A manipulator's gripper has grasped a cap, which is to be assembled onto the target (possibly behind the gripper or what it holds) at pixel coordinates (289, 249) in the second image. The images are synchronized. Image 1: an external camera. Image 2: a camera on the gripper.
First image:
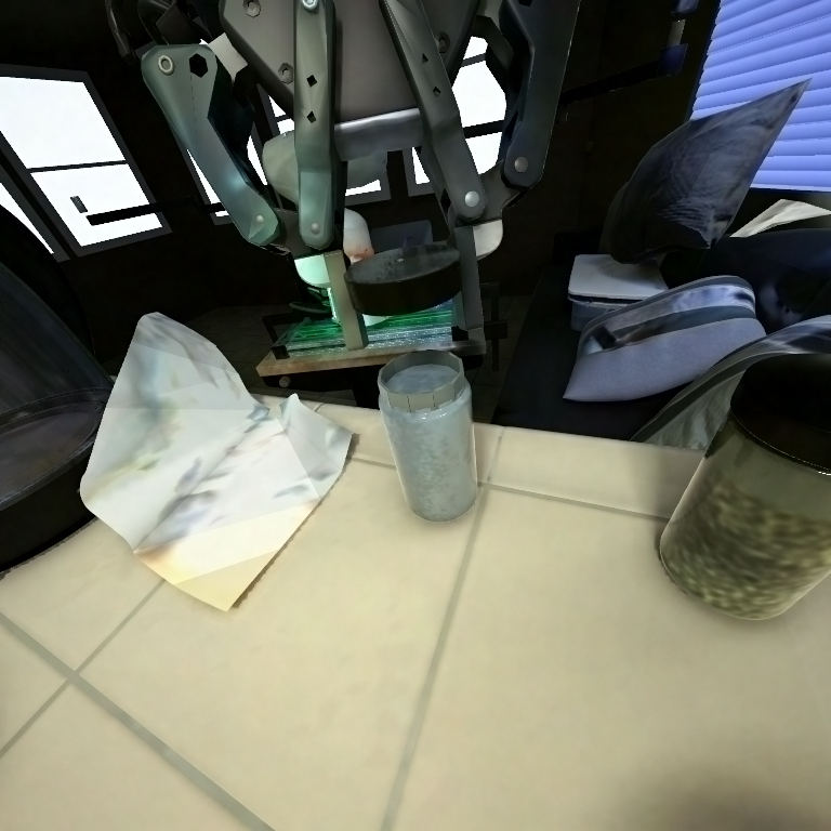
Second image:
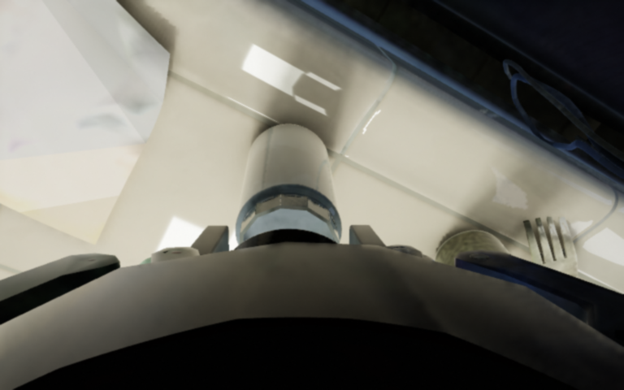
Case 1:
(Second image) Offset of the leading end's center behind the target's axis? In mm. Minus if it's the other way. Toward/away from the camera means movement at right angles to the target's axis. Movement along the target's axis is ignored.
-7.1

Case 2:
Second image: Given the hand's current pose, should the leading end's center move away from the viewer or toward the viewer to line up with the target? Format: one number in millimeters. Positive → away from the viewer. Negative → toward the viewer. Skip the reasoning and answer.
7.1

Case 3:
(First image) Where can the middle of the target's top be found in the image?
(420, 370)

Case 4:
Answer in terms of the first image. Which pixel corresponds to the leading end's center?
(406, 293)

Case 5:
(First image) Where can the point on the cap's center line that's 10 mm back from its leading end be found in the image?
(401, 266)

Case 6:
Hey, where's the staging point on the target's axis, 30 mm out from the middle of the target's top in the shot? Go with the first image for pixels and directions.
(408, 302)

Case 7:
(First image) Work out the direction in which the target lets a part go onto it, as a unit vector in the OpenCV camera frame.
[0.16, 0.78, 0.61]

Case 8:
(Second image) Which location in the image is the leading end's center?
(289, 287)

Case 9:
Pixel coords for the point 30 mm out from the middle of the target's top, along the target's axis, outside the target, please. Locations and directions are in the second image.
(289, 302)

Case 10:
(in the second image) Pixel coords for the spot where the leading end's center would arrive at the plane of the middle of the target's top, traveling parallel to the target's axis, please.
(288, 233)

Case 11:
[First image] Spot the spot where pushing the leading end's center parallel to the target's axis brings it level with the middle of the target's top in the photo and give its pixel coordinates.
(418, 362)
